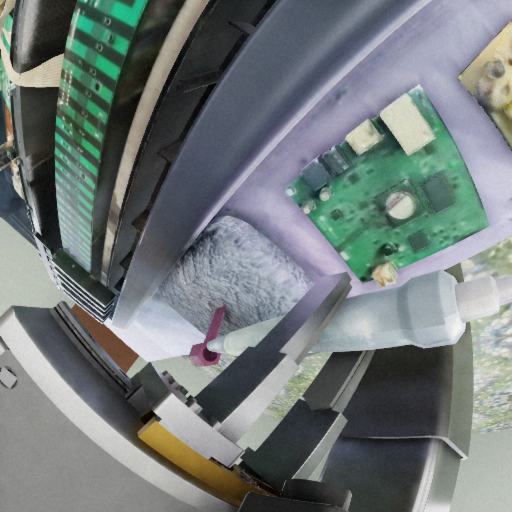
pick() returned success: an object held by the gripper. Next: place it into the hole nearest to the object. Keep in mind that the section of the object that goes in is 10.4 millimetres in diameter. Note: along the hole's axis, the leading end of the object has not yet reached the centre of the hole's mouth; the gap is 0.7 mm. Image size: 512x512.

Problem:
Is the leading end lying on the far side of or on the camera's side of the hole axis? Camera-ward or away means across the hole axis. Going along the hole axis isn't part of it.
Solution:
Far side
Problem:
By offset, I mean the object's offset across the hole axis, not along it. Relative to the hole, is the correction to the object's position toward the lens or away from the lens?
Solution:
Toward the lens
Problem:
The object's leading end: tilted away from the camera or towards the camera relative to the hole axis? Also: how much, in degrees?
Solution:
0 degrees
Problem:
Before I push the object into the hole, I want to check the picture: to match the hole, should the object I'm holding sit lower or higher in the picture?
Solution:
lower
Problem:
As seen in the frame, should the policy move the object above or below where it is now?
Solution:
Below
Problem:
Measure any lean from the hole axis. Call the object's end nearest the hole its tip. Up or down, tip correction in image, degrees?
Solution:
Down 4°
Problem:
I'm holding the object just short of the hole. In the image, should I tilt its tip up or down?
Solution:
Down
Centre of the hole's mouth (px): (210, 353)
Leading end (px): (211, 346)
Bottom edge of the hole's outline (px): (211, 361)
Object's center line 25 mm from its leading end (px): (227, 344)
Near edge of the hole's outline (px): (202, 355)
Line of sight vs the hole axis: 26 degrees
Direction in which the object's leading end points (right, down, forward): [-0.59, 0.32, 0.74]
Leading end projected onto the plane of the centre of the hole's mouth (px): (210, 346)
